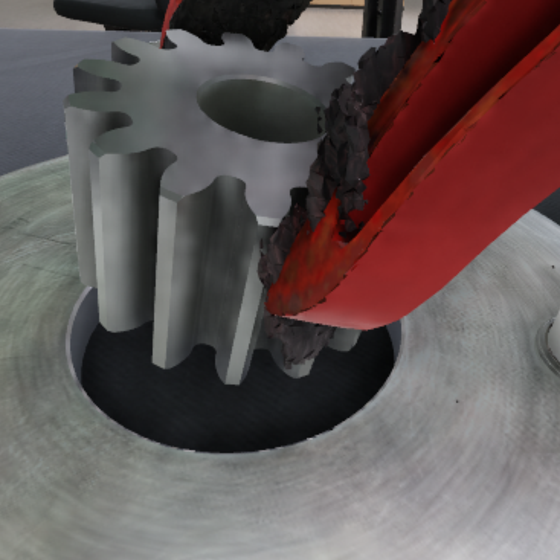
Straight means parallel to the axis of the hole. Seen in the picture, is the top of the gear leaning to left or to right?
right

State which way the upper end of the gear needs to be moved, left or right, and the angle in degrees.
Left, 9 degrees

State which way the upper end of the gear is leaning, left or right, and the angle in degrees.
Right, 9 degrees

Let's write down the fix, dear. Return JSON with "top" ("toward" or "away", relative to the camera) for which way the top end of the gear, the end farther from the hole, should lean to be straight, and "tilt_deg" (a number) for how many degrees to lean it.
{"top": "away", "tilt_deg": 7}

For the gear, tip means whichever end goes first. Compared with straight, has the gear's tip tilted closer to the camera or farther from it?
Farther from the camera.

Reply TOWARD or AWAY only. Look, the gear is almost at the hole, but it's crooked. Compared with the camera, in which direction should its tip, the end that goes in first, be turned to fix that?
TOWARD
